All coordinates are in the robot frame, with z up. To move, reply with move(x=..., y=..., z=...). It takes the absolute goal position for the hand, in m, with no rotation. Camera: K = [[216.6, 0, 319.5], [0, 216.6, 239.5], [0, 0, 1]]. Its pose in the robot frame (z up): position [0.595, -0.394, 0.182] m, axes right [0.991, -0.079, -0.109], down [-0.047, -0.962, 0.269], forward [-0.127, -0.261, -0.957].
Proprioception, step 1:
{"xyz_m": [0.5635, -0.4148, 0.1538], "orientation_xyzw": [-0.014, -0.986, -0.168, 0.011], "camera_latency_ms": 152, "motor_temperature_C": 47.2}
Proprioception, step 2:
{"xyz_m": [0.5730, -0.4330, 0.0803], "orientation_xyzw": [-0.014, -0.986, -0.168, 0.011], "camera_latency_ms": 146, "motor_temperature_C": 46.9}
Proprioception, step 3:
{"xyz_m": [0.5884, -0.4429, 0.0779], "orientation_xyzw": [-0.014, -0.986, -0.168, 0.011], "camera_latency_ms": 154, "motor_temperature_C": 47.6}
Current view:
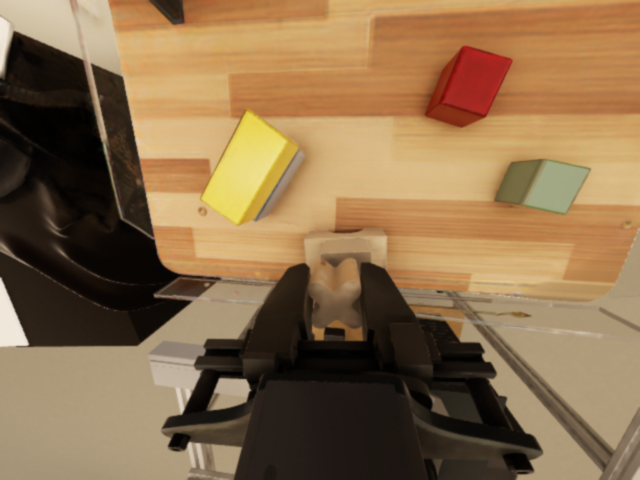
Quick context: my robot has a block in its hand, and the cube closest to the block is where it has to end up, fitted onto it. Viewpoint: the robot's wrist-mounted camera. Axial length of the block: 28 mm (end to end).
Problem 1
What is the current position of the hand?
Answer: [0.5884, -0.4429, 0.0779]

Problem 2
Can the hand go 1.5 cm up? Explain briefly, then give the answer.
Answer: Now at [0.5884, -0.4429, 0.0779]
Move by [0.0000, 0.0000, 0.0150]
x: 0.5884 + 0.0000 = 0.5884
y: -0.4429 + 0.0000 = -0.4429
z: 0.0779 + 0.0150 = 0.0929
Final answer: move(x=0.5884, y=-0.4429, z=0.0929)

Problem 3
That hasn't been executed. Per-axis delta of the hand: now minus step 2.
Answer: [0.0154, -0.0099, -0.0024]

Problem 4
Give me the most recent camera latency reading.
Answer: 154 ms

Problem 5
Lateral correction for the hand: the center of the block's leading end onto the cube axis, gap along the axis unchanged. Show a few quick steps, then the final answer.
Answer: Now at [0.5884, -0.4429, 0.0779]
Move by [0.0057, -0.0022, 0.0000]
x: 0.5884 + 0.0057 = 0.5941
y: -0.4429 - 0.0022 = -0.4451
z: 0.0779 + 0.0000 = 0.0779
Final answer: move(x=0.5941, y=-0.4451, z=0.0779)
